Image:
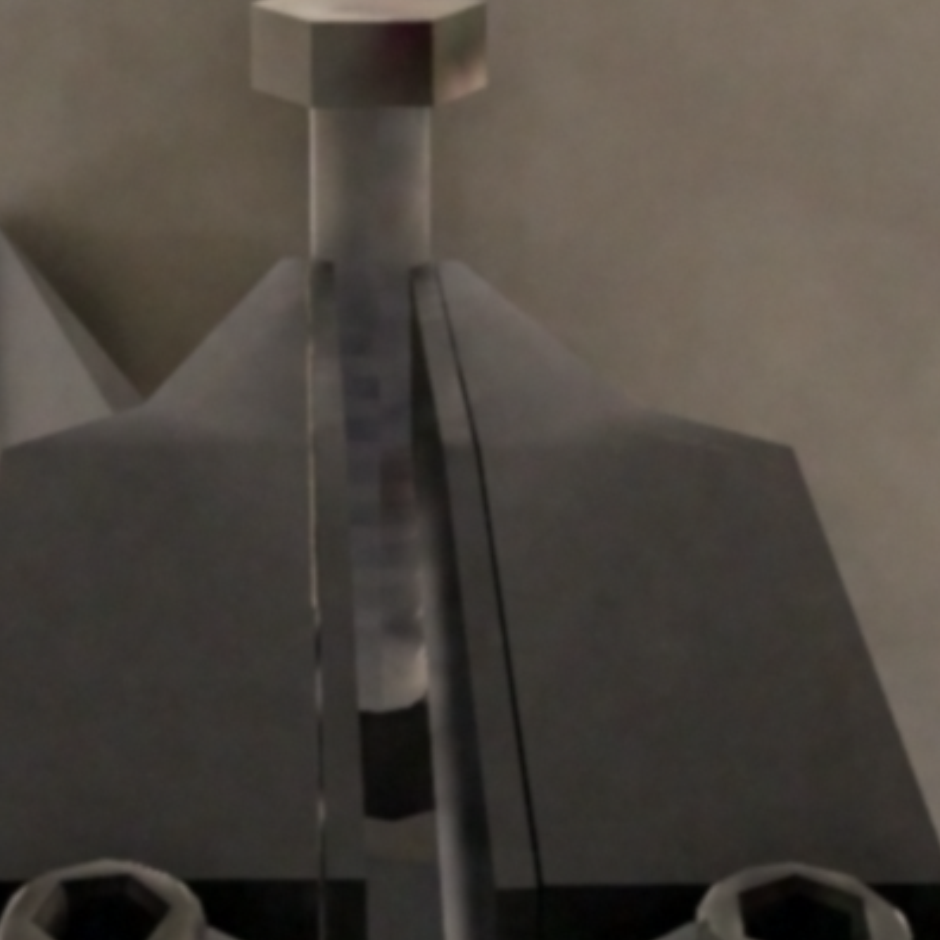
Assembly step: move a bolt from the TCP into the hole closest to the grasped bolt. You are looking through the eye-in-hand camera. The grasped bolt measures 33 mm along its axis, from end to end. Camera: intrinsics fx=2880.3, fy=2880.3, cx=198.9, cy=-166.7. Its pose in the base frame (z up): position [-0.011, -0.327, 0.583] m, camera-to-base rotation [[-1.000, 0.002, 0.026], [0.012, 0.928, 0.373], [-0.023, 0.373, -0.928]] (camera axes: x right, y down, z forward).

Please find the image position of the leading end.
(373, 690)

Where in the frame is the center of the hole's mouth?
(379, 755)

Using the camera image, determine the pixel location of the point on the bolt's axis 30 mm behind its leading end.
(368, 75)

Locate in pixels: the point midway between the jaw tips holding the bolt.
(367, 297)

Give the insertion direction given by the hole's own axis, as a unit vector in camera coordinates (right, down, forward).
[0.01, 0.93, 0.37]

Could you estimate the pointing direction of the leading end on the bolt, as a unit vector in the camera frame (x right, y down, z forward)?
[0.01, 0.99, 0.11]

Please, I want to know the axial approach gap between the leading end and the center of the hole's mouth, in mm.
4.0 mm

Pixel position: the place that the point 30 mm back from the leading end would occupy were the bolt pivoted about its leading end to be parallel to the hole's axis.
(381, 134)

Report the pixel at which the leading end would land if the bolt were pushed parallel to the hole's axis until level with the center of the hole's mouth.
(372, 757)

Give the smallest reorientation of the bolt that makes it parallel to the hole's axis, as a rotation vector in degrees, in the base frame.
[-15, 0, -1]

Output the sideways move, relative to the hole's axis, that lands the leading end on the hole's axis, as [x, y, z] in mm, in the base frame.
[-0.3, 0.0, -0.2]

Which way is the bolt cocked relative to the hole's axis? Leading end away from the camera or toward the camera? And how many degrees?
toward, 15°

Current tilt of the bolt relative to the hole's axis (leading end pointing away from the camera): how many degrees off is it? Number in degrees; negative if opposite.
-15

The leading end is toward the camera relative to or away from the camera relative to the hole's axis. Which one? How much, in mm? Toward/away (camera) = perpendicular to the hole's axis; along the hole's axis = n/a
toward, 0.2 mm

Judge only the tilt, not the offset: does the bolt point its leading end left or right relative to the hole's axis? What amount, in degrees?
right, 1°
